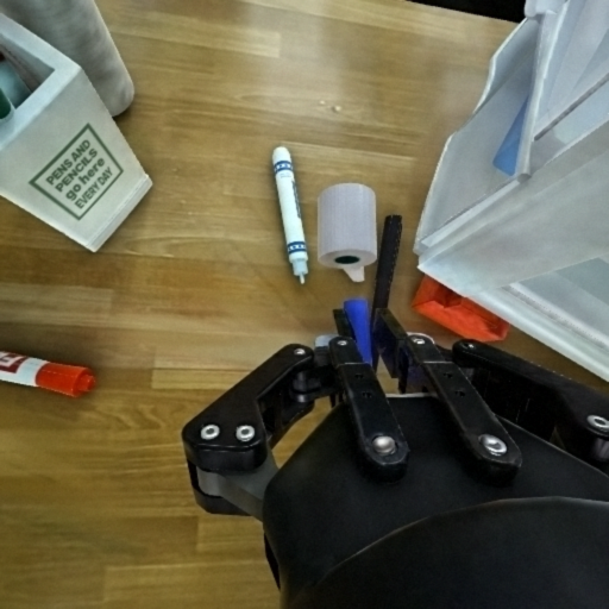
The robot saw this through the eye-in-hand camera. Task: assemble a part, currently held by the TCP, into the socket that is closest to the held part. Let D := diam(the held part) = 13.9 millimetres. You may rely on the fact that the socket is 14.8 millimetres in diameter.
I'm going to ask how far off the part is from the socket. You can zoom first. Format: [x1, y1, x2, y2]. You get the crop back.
[260, 190, 420, 350]
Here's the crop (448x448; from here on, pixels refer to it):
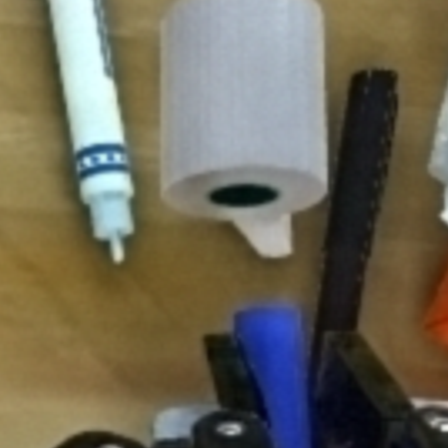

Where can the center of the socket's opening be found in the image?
(243,196)

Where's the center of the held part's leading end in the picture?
(265,312)

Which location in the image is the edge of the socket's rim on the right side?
(277,194)

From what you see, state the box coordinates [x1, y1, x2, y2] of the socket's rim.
[209, 184, 277, 206]

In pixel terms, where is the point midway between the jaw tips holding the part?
(272,374)

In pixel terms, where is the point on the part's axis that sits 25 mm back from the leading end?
(274,434)

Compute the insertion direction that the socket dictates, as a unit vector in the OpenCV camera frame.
[0.01, -0.98, 0.17]

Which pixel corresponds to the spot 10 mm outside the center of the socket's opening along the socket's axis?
(243,239)

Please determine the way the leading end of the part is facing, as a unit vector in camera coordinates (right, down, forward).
[-0.04, -0.98, 0.20]

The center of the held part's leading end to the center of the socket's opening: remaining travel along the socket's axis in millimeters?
27.5 mm

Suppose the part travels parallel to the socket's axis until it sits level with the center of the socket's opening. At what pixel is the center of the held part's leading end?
(263,185)

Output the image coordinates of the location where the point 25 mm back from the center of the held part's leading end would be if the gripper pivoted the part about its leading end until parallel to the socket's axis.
(267,434)

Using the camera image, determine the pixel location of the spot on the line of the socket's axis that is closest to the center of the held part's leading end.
(245,318)

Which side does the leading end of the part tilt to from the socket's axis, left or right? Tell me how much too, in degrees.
Left, 3°

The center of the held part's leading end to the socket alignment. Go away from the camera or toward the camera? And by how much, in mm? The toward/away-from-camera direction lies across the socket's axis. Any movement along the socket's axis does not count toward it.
Unclear from this view: probably between 1.0 mm toward and 9.0 mm away. I'd look again from closer, or from another side.

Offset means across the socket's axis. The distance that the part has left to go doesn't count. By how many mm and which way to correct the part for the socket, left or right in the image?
4.3 mm left

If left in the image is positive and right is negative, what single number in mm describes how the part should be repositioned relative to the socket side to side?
+4.3 mm

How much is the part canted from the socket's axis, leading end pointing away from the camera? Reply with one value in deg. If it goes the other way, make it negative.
+1

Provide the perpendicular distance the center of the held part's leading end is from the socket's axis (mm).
7.9 mm
